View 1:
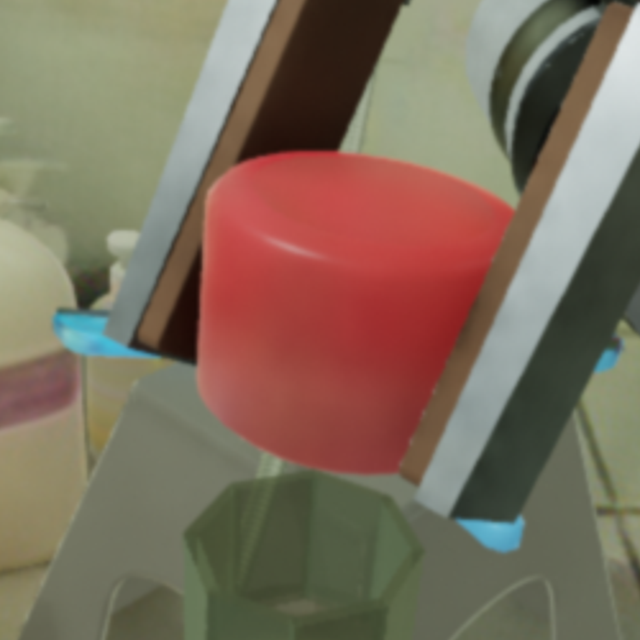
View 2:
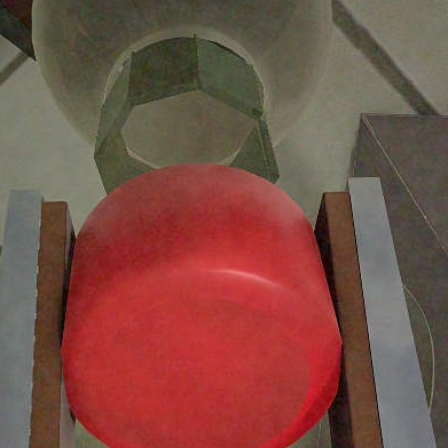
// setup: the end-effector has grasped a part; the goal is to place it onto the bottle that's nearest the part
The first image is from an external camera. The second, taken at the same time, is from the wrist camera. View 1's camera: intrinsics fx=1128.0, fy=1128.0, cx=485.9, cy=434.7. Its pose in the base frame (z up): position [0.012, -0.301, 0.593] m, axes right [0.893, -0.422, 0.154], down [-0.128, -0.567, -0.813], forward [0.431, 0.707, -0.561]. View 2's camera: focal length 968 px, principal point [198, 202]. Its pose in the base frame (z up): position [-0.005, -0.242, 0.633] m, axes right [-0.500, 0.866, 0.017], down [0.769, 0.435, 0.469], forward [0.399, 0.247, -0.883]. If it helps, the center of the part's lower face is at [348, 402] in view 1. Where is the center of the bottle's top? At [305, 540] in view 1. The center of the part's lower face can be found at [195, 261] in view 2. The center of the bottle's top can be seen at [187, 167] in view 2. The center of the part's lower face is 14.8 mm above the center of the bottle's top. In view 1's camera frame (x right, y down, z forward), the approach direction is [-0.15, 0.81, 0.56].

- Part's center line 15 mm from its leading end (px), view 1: [365, 272]
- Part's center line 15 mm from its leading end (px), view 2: [200, 336]
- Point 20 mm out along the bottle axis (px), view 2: [188, 239]
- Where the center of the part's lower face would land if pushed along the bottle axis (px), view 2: [193, 207]
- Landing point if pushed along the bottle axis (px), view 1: [337, 511]
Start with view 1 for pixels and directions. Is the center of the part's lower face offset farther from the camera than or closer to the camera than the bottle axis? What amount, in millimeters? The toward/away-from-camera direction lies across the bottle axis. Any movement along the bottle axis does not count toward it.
5.5 mm farther
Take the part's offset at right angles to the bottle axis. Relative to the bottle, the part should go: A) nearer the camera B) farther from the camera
A
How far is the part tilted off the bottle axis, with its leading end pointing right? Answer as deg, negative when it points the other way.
-1.4
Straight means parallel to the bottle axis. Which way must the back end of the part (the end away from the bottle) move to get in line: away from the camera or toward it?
Toward it
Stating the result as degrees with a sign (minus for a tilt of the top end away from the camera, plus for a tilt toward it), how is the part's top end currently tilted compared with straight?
-3.9°
